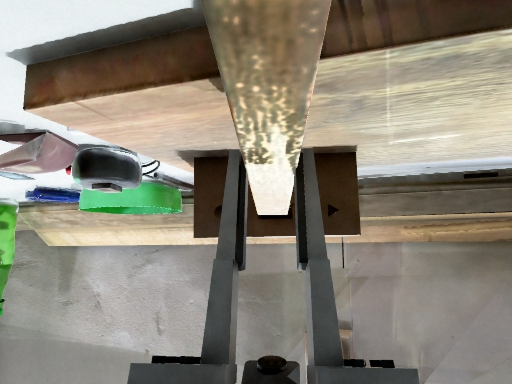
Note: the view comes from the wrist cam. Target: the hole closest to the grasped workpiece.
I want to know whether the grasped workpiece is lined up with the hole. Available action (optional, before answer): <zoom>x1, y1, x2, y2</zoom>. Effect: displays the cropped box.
<zoom>220, 150, 320, 250</zoom>
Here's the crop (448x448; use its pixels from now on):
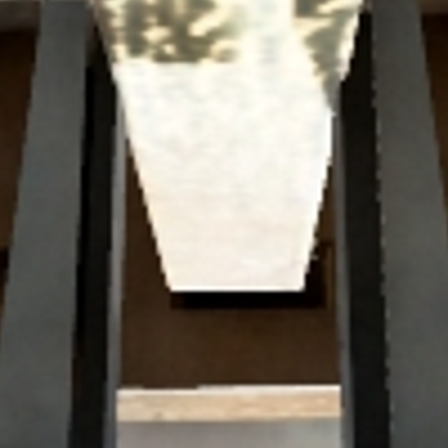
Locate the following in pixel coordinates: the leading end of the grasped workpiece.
[235, 273]
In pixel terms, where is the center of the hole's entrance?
[250, 275]
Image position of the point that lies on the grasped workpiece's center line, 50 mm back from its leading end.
[233, 198]
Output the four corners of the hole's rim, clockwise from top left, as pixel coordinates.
[169, 243], [331, 239], [333, 307], [170, 310]
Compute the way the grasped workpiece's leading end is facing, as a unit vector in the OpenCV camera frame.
[0.05, 0.24, 0.97]
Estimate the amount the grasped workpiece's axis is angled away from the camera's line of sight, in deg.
11°
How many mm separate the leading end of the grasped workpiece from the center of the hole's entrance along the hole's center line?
Hard to tell from nearly end-on: about 0 to 24 mm. A side view would settle it.
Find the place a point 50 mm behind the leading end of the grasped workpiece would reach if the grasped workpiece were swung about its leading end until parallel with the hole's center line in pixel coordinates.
[225, 238]
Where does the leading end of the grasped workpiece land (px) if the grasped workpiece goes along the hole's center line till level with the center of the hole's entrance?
[236, 276]
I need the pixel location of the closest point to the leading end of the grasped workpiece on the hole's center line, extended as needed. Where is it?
[250, 272]
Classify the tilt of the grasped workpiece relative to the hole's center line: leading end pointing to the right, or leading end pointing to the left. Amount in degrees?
left, 1°
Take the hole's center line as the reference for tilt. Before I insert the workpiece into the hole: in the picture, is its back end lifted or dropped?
Lifted
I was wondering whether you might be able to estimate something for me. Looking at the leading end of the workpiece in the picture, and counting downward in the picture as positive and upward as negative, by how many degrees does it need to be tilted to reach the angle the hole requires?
-6°
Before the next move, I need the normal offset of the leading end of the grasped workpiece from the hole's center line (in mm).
2.3 mm
